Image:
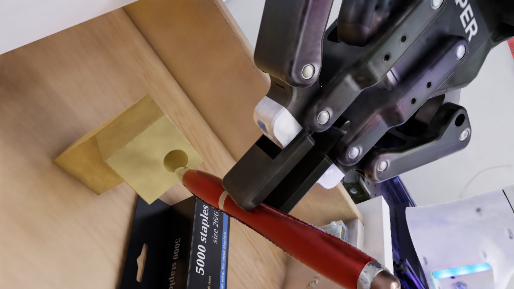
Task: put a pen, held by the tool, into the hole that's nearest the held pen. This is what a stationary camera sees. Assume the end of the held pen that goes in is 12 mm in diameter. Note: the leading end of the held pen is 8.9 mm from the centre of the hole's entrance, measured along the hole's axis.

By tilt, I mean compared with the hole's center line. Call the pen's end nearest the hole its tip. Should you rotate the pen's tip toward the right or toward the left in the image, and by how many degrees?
Toward the right, 10°
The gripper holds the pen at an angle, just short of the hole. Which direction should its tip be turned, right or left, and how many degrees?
Right, 10 degrees
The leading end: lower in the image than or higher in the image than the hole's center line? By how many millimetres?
2 mm lower
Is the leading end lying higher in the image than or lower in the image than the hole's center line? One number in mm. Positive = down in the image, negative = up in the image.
2
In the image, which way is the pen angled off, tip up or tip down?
Tip down
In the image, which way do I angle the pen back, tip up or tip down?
Tip up
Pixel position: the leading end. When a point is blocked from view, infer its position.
[178, 171]
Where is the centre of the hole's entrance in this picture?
[175, 161]
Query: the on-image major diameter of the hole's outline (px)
26
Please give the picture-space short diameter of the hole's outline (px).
22
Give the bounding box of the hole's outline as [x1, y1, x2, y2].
[163, 149, 188, 172]
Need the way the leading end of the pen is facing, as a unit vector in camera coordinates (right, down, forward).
[-0.57, -0.18, 0.80]
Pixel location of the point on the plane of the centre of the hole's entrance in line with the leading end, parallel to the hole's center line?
[173, 164]
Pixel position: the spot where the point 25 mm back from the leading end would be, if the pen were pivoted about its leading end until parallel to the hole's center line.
[192, 193]
